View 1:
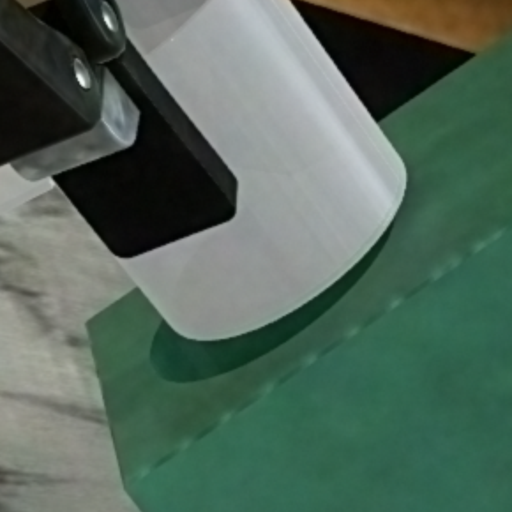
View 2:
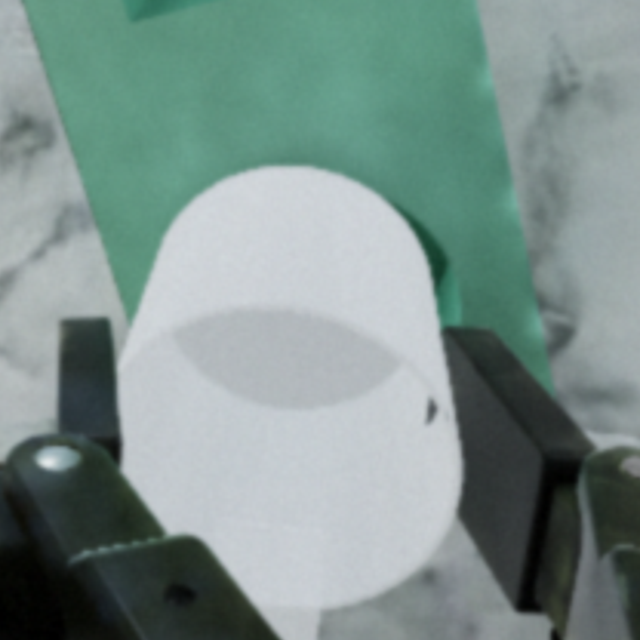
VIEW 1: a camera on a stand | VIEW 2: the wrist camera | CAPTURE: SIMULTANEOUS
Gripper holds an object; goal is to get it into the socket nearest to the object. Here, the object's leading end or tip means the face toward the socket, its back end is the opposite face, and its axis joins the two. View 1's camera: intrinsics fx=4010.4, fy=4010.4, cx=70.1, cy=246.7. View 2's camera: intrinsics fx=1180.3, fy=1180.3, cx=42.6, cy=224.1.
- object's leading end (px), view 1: (289, 247)
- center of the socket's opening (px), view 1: (271, 282)
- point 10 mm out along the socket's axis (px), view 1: (236, 236)
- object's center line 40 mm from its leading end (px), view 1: (149, 58)
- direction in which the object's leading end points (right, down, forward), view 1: [0.56, 0.74, 0.37]
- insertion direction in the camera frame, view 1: [0.57, 0.74, 0.35]
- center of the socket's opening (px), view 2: (315, 311)
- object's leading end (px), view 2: (289, 291)
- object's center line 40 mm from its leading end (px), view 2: (276, 425)
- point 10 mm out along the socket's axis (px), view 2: (311, 340)
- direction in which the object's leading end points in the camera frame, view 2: [0.23, -0.40, 0.89]
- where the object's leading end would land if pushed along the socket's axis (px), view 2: (290, 286)
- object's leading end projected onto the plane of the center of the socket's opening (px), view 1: (296, 257)
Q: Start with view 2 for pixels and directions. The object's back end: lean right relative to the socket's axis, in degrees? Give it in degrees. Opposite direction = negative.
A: 1
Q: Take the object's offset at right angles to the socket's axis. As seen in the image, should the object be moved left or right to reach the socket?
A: Right
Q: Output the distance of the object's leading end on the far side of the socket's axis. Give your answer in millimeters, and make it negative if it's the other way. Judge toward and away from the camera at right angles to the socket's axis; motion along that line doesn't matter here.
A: -4.1
